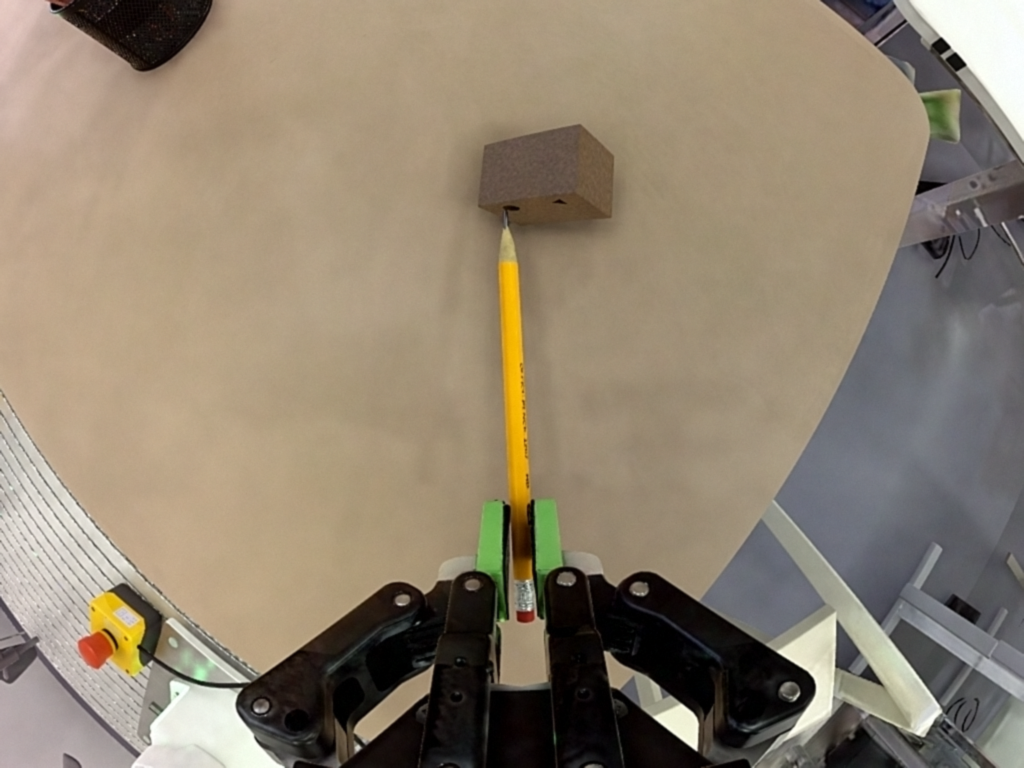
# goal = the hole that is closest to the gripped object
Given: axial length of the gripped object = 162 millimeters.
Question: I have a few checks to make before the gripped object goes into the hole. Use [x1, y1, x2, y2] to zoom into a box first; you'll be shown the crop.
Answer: [450, 180, 550, 280]
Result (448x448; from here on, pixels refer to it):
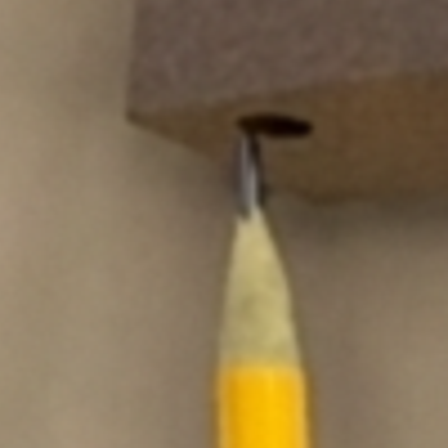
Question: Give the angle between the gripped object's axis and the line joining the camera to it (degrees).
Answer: 58
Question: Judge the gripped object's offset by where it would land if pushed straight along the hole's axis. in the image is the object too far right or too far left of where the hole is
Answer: too far left
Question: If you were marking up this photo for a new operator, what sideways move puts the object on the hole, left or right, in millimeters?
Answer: Right, 2 mm
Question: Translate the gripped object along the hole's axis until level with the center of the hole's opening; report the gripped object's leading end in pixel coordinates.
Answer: (248, 123)
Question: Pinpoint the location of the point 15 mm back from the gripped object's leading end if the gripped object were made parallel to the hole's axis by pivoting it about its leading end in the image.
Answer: (233, 285)
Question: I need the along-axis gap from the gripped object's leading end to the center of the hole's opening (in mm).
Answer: 1
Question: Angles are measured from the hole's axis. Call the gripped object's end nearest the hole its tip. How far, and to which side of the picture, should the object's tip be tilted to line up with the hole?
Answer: 7° to the right
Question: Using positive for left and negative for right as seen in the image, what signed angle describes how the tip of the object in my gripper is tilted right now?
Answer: 7°
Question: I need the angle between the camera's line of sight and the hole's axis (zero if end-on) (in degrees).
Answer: 72
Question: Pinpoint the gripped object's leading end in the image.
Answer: (247, 132)
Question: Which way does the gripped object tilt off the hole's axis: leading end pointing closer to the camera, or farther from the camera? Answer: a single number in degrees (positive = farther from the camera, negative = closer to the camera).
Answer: +14
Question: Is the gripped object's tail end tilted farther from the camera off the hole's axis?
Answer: no
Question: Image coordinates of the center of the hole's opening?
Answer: (274, 126)
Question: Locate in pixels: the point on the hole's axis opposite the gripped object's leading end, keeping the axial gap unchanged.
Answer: (273, 135)
